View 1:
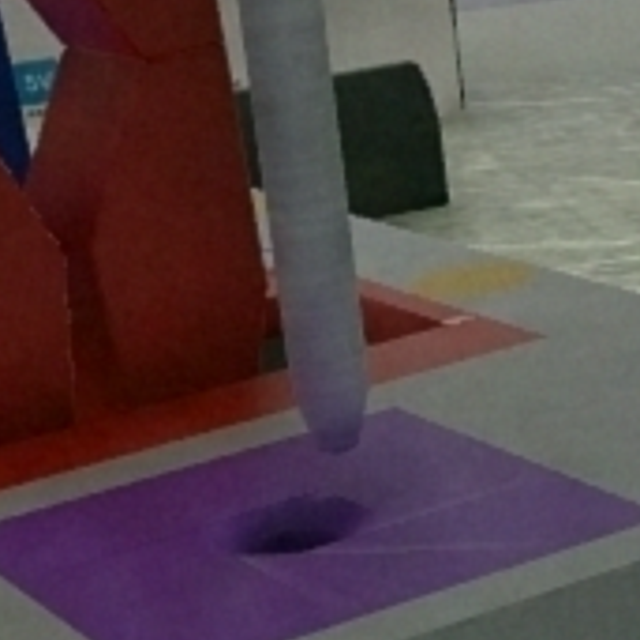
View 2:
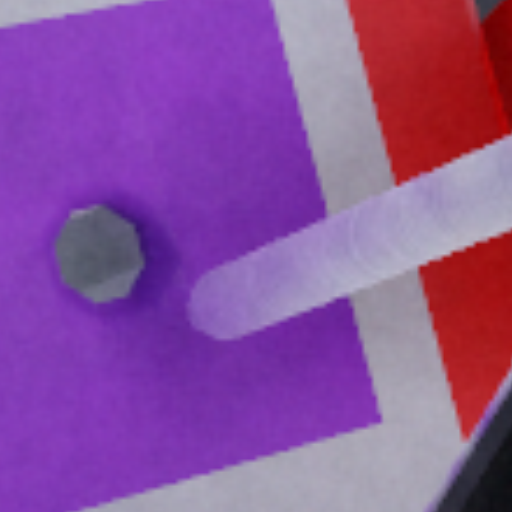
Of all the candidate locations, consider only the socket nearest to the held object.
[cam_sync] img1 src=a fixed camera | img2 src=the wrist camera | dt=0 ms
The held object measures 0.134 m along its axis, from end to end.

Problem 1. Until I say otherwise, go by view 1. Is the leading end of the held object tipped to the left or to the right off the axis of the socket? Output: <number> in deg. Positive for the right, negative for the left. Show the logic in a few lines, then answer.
Leading end at (338, 448)
20 mm back along its center line: (297, 137)
If it were straight, that would be at (291, 134)
The difference has a component of 6.0 px to the right
At about 16.44 px/mm, that's 6.0 / 16.44 = 0.4 mm
Its back end leans asin(0.4 / 20) = 1° that way, so its leading end points to the left
Answer: -1

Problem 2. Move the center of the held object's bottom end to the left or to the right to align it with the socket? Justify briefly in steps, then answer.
Leading end at (338, 448), socket at (291, 526)
Gap along the axis ≈ 2.5 mm
Pushed straight in, it lands at (344, 485)
Its miss has a component of 58.1 px to the right
Scale that way ≈ 15.66 px/mm
Offset = 58.1 / 15.66 = 3.7 mm
Answer: left

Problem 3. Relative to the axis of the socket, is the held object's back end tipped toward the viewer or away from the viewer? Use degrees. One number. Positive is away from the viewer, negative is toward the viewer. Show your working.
If it were straight, the held object would be seen about 73° from end-on
It's seen about 70° from end-on
Its back end leans 73 - 70 = 3° toward the viewer, so its leading end points away from the viewer
Answer: -3

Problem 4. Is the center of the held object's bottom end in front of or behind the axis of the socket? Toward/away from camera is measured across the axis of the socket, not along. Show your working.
View 1: leading end at (338, 448), socket at (291, 526)
View 2: leading end at (204, 312), socket at (111, 248)
Let g be the gap along the axis, d the offset away from view 1's camera, and s the offset to the right in view 1
s ≈ 3.7 mm
In view 1 it looks 4.5 mm out along the axis: 0.95 g + 0.32 d = 4.5
In view 2 it looks 4.0 mm out along the axis: 0.41 g + 0.75 d - 0.52 s = 4.0
Solving: g = 2.5 mm, d = 6.5 mm
Answer: behind
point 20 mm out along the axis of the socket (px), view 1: (239, 205)
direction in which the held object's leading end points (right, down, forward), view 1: [0.09, 0.87, 0.48]
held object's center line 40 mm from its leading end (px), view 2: (440, 212)
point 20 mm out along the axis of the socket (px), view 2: (230, 196)
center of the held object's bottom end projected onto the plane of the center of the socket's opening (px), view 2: (189, 318)

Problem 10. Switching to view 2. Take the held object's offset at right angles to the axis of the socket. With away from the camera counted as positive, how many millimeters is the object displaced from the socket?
3.5 mm
